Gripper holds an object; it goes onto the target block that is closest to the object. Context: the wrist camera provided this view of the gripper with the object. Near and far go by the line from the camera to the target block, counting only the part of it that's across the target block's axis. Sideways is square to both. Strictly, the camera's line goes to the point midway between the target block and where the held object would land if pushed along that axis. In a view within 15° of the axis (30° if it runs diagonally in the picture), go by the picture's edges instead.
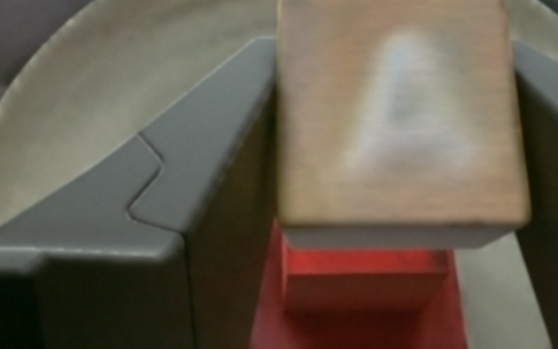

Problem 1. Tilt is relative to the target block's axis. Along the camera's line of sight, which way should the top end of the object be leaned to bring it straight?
Away from the camera

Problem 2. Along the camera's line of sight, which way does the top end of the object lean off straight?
Toward the camera

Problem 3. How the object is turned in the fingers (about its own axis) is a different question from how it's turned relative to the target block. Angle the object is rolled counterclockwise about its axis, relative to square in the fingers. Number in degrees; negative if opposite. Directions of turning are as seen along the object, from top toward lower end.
1

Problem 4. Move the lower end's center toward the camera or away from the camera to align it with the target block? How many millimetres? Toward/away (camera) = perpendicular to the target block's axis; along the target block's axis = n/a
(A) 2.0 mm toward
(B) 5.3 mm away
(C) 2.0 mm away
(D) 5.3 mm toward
B

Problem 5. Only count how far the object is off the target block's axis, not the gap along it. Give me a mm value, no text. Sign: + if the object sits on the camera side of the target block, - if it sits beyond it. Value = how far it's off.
5.3
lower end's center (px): [381, 151]
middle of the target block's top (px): [363, 193]
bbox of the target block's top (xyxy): [284, 121, 451, 274]
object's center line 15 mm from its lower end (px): [388, 127]
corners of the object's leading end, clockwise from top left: [288, 62], [466, 60], [485, 250], [286, 250]
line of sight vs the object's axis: 13 degrees
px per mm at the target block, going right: 5.3
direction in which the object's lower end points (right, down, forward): [0.02, 0.42, 0.91]
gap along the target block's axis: 30.8 mm
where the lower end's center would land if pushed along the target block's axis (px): [358, 219]
